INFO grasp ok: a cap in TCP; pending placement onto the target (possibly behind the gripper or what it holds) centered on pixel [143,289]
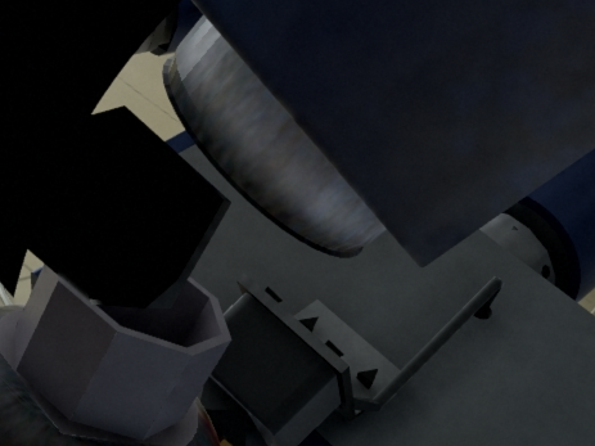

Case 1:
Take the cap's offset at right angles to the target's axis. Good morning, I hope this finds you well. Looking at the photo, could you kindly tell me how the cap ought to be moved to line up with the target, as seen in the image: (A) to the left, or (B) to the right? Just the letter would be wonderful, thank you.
A
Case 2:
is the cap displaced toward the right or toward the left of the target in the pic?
toward the right
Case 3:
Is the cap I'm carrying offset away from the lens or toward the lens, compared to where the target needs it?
It's offset toward the lens.
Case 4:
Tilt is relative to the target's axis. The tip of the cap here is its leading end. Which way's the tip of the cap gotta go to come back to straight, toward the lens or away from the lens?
Toward
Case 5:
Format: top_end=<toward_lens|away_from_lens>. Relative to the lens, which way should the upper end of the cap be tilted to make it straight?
top_end=away_from_lens
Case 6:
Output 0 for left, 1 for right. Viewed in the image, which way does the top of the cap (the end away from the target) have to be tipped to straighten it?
0
